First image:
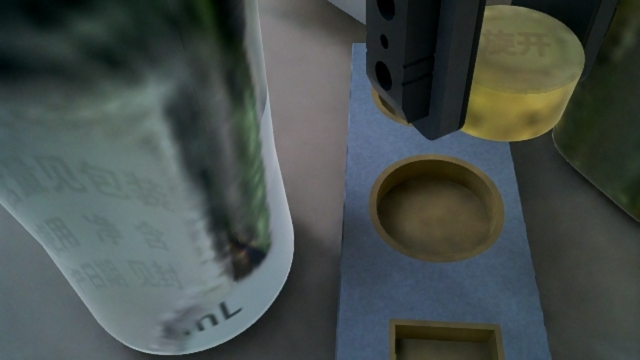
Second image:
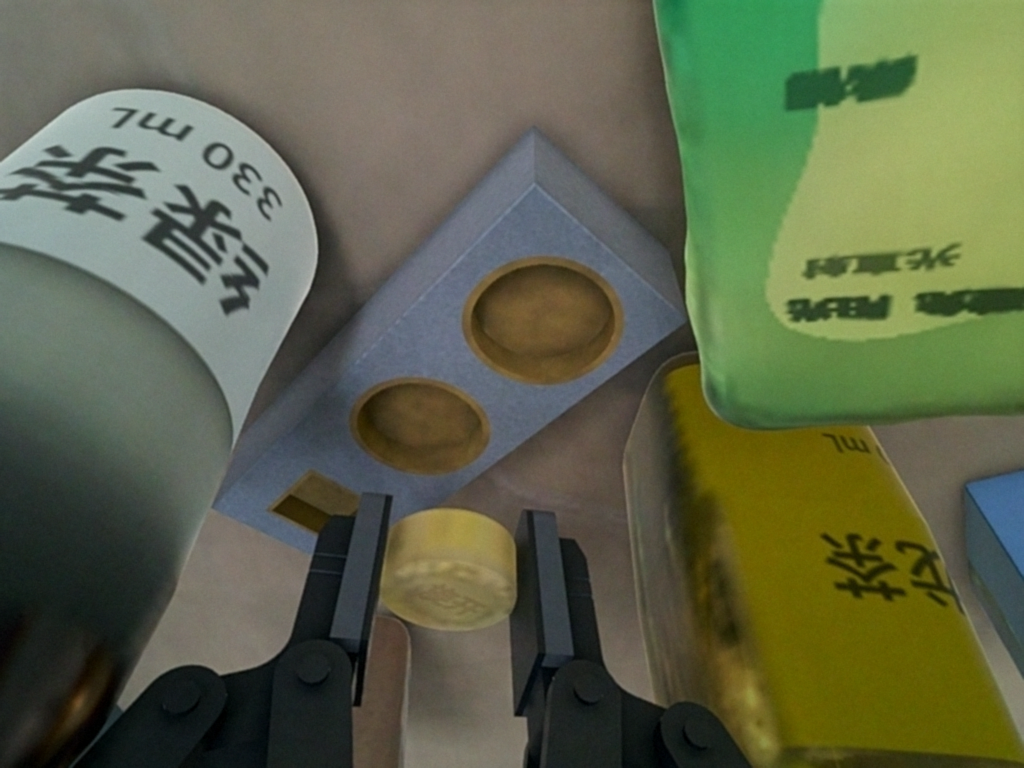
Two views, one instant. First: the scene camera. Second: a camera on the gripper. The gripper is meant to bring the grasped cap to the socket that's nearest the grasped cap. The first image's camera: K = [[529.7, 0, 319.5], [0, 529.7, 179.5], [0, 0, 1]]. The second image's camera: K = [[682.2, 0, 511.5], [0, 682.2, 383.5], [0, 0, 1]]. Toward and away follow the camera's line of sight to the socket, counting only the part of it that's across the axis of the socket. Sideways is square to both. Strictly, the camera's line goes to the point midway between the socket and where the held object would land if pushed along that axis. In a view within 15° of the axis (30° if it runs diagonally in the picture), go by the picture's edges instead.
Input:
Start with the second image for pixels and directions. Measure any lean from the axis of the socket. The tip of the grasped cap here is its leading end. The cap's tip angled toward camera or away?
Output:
toward
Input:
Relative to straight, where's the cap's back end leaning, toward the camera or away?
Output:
It's leaning away from the camera.
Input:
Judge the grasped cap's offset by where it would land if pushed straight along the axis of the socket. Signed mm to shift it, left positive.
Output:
11.3 mm
